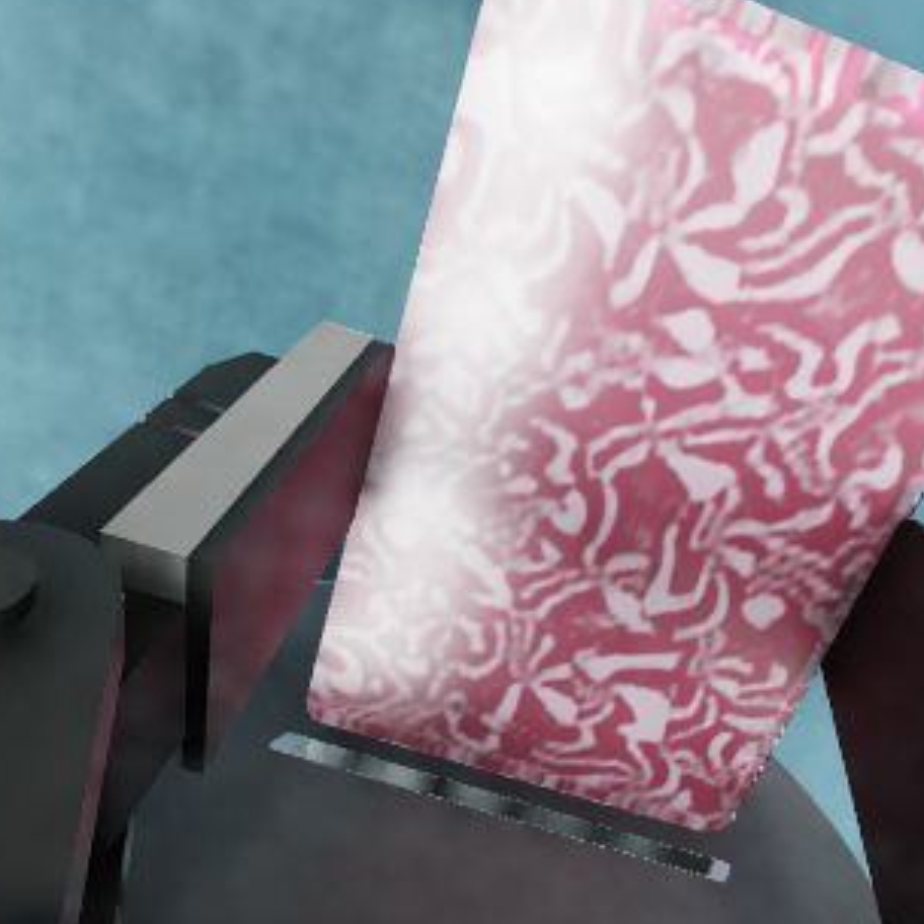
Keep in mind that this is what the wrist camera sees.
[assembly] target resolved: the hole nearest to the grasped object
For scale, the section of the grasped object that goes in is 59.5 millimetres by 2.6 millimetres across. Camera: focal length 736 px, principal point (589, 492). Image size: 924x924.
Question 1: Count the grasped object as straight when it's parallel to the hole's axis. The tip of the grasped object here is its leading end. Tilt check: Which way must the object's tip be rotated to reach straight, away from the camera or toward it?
The tip must be rotated 4° toward the camera.
